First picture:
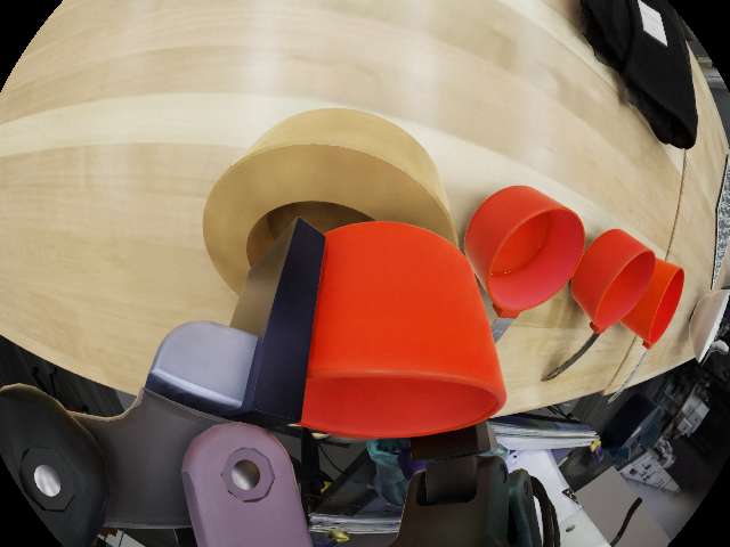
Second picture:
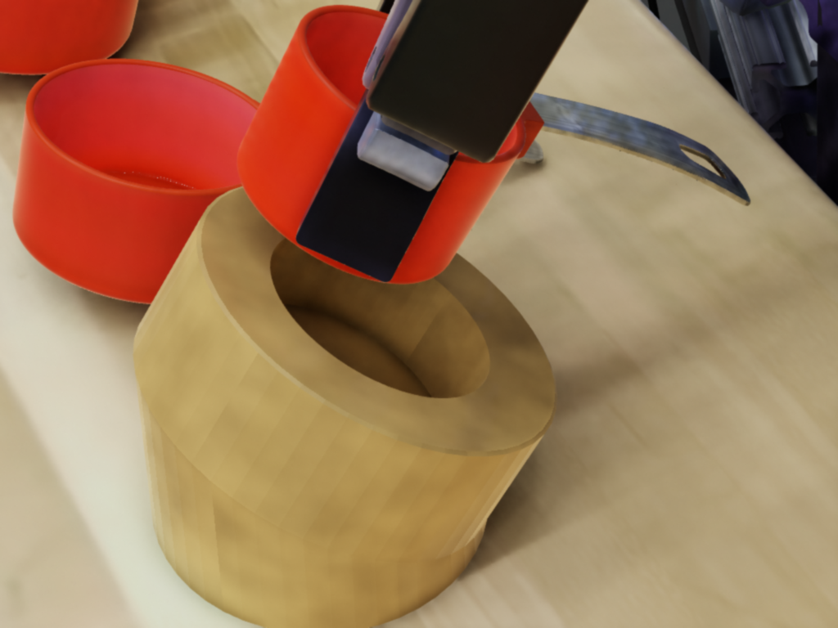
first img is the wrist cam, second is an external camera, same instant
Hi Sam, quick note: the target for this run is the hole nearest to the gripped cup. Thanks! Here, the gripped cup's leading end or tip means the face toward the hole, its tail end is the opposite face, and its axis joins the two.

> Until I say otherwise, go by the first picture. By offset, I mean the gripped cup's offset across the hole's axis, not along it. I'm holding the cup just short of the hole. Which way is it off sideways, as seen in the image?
Right.
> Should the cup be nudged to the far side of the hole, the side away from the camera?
Yes
